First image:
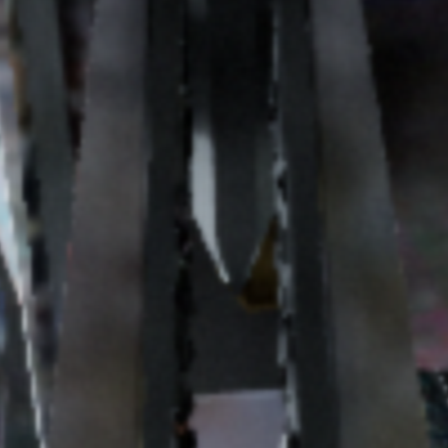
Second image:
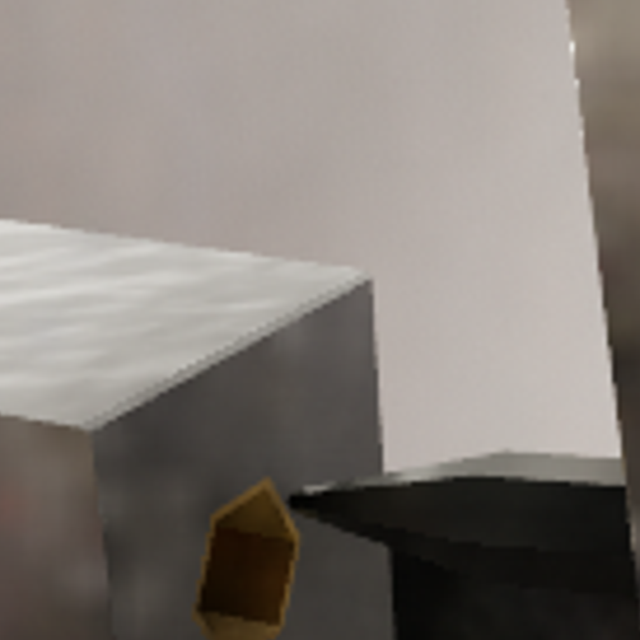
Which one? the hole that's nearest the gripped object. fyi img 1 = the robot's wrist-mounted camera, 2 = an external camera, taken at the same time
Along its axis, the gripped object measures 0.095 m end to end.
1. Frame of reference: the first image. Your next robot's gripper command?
Swing the gripped object's tail end 5 degrees to the far side, pivoting on its leading end. Shift the gripped object 3.6 mm right and 3.7 mm to the far side. Then guide it straight in.
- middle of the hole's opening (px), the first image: (271, 264)
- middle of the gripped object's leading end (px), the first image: (236, 291)
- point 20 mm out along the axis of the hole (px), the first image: (272, 132)
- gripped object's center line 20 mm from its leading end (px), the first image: (233, 175)
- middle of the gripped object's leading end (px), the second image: (290, 500)
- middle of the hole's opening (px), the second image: (248, 574)
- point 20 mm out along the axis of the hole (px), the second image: (551, 633)
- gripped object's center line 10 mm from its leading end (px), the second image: (436, 512)
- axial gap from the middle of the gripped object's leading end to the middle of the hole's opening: 0.8 mm
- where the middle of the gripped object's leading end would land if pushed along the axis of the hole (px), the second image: (279, 498)
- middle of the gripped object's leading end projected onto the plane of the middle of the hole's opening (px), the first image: (236, 296)

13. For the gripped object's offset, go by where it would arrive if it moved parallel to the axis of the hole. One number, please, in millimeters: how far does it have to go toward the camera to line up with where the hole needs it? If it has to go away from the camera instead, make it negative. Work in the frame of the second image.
+1.7 mm

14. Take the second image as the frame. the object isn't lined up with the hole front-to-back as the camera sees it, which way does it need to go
forward, toward the camera
